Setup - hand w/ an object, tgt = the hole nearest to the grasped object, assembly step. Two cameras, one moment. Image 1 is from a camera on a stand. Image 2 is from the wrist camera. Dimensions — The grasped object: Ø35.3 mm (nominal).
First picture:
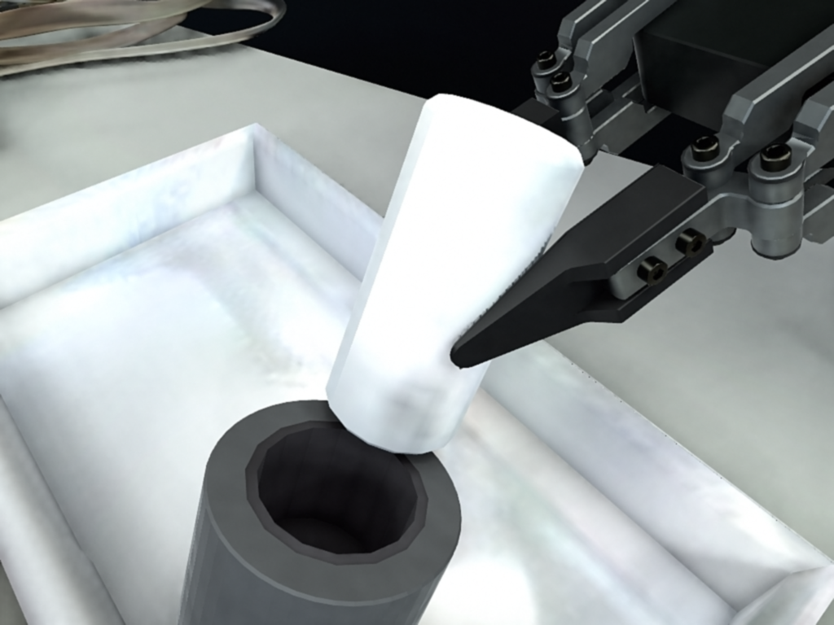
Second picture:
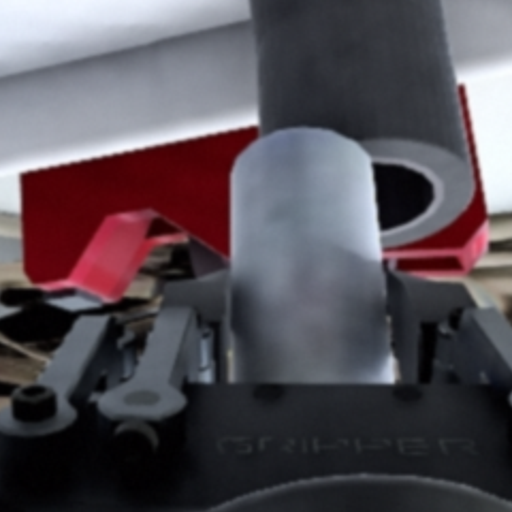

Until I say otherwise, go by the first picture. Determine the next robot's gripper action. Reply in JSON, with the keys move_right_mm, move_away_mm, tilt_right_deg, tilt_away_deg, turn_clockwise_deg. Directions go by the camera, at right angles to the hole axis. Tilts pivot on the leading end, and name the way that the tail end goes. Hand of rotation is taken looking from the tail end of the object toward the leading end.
{"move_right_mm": -5.4, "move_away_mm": -27.9, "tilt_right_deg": -2, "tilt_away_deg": -3, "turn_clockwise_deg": 0}
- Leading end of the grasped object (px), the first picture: [389, 411]
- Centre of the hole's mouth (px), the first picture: [339, 484]
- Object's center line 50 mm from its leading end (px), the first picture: [459, 242]
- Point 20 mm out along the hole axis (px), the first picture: [362, 418]
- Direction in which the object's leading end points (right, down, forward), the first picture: [-0.33, 0.83, 0.44]
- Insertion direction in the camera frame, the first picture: [-0.30, 0.82, 0.48]
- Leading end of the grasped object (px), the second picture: [301, 166]
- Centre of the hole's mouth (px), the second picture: [367, 200]
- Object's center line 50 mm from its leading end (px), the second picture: [310, 343]
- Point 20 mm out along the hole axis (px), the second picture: [374, 264]
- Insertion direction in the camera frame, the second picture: [-0.03, -0.84, 0.54]
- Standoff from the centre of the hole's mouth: 2 mm
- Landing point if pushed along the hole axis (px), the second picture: [301, 158]
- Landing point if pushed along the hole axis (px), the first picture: [387, 418]
